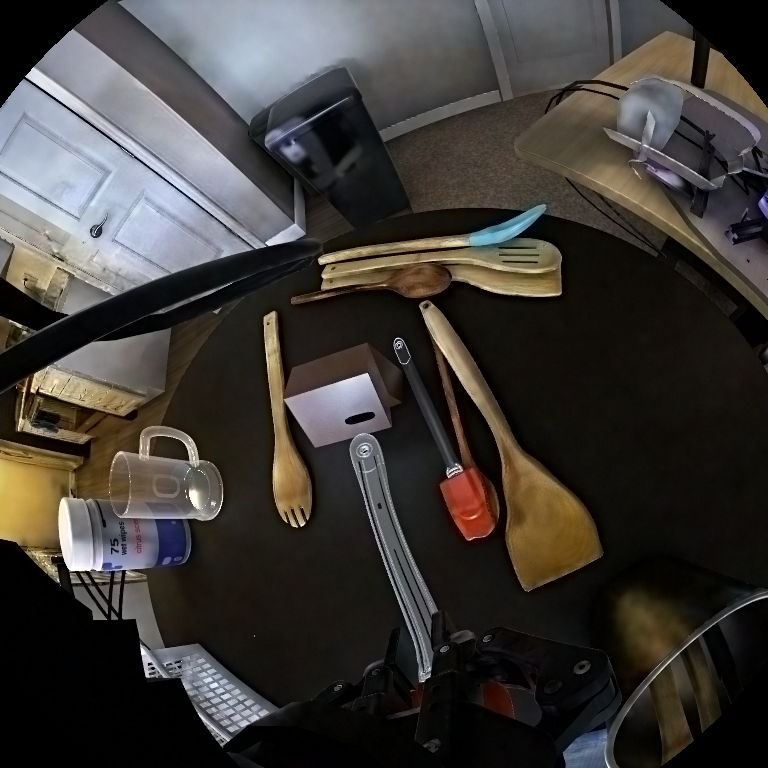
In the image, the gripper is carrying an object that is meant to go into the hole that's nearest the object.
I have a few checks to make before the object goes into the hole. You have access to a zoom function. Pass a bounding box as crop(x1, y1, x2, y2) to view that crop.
crop(270, 380, 450, 560)
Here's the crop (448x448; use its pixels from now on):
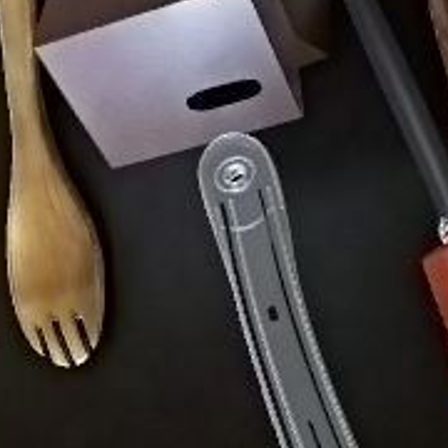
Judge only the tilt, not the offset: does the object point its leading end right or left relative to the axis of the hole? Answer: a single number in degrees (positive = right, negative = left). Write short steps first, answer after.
Leading end at (224, 137)
50 mm back along its center line: (267, 275)
If it were straight, that would be at (225, 268)
The difference has a component of 42.4 px right
At about 3.76 px/mm, that's 42.4 / 3.76 = 11.3 mm
Its tail end leans asin(11.3 / 50) = 13° that way, so its leading end points left
Answer: -13
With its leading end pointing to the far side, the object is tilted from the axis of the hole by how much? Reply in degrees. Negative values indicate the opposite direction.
-6
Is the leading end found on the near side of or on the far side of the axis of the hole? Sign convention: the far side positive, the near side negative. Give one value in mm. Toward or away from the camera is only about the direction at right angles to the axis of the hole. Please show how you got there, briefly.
Leading end at (224, 137), hole at (223, 95)
Gap along the axis ≈ 20.2 mm
Pushed straight in, it lands at (224, 94)
Its miss has a component of 0.4 px to the near side
Scale that way ≈ 2.31 px/mm
Offset = 0.4 / 2.31 = 0.2 mm
Answer: -0.2
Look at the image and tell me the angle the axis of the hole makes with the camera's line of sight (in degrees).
41
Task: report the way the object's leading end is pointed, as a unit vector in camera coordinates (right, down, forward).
[-0.27, -0.64, 0.71]
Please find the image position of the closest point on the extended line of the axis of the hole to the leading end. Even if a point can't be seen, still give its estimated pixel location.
(223, 138)
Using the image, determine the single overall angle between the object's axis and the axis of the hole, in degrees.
14
